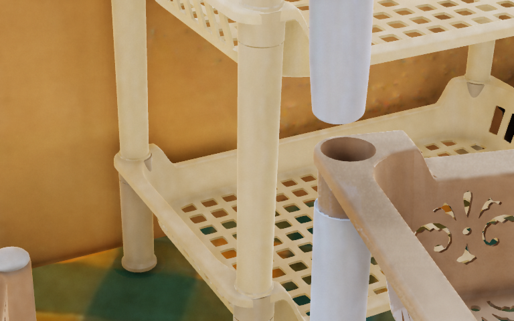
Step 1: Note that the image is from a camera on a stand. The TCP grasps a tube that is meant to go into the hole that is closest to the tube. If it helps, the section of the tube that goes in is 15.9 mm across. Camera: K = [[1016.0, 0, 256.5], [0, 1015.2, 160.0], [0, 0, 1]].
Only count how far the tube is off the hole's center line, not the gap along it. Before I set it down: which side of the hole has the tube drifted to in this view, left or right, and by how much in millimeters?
Left, 3.5 millimeters

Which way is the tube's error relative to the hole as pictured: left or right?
Left

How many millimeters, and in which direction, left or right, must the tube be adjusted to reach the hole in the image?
3.5 mm, right

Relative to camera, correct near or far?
Far

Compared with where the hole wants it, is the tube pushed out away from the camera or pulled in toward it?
Pulled in

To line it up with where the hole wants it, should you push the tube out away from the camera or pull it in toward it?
Push out

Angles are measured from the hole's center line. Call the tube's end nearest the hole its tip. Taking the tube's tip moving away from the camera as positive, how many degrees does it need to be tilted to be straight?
-10°

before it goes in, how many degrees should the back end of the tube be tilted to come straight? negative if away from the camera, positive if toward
-10°

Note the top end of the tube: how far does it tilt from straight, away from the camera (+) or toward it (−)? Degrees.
-10°
